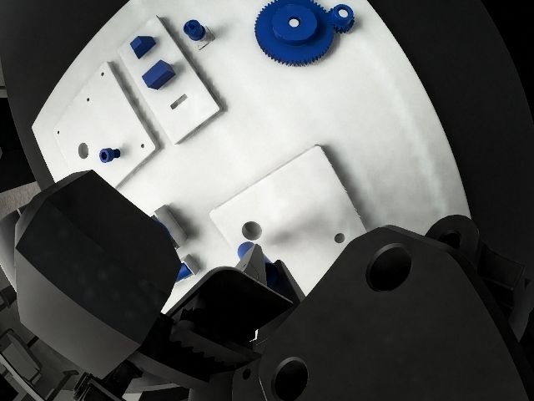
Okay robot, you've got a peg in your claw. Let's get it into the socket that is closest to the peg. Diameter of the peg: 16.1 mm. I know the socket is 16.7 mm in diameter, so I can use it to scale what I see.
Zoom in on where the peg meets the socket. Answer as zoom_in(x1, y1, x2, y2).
zoom_in(210, 190, 310, 290)
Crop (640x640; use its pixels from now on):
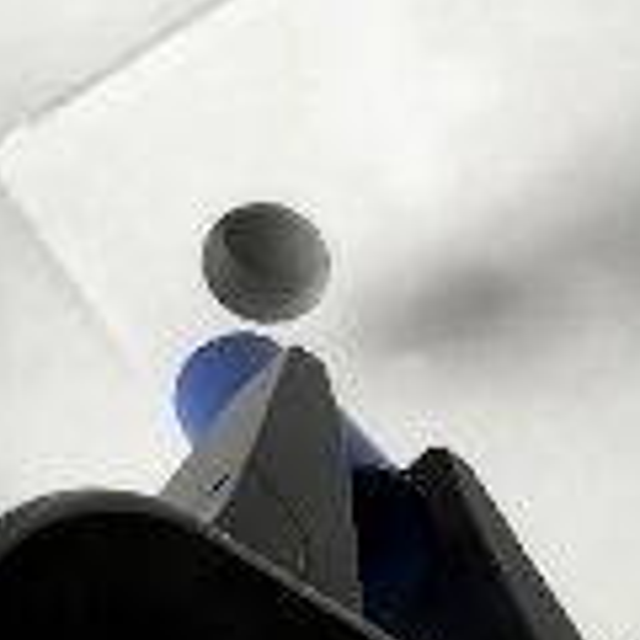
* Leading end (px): (238, 395)
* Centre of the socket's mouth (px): (266, 264)
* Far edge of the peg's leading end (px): (222, 457)
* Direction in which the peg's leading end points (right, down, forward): [-0.29, -0.09, 0.95]
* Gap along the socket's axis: 18 mm
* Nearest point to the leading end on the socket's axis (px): (244, 325)
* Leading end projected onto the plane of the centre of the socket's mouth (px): (260, 330)

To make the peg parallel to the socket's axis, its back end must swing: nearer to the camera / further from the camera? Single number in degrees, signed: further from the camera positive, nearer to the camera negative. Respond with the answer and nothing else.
+17

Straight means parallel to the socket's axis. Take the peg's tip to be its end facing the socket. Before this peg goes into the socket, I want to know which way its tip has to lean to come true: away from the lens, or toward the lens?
Toward the lens

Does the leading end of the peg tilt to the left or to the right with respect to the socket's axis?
Left

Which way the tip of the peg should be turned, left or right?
It should be turned to the right.

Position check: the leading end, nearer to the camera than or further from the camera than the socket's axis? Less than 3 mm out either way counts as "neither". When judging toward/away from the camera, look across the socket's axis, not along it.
Further
